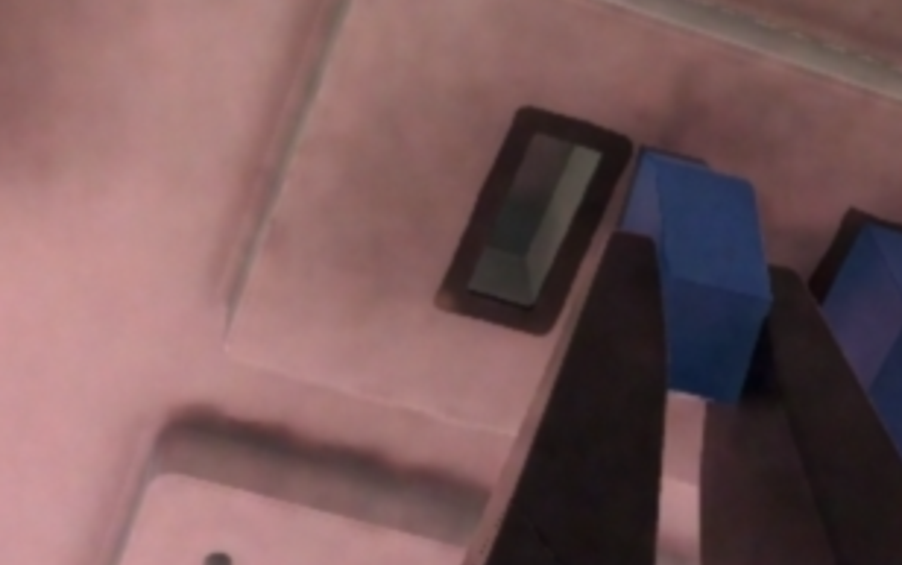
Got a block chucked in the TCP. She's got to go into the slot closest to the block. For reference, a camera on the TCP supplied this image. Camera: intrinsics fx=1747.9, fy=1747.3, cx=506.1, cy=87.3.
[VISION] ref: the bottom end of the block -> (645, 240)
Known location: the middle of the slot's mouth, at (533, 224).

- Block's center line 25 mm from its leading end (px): (702, 338)
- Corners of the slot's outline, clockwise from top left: (534, 130), (605, 153), (533, 312), (463, 292)
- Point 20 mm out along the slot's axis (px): (550, 337)
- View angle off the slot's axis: 30°
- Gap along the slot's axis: 4.3 mm
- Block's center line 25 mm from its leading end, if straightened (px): (684, 391)
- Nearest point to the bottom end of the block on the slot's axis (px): (537, 246)
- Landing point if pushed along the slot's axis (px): (640, 218)

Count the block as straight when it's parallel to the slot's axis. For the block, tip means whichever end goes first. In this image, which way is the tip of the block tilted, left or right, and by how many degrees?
Left, 5 degrees

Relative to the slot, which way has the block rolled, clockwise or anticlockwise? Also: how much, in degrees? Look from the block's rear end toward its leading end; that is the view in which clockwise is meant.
Anticlockwise, 5°

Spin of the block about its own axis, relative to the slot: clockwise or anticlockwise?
Anticlockwise

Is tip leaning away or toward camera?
away

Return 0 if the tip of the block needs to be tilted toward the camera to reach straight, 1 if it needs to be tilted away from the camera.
0
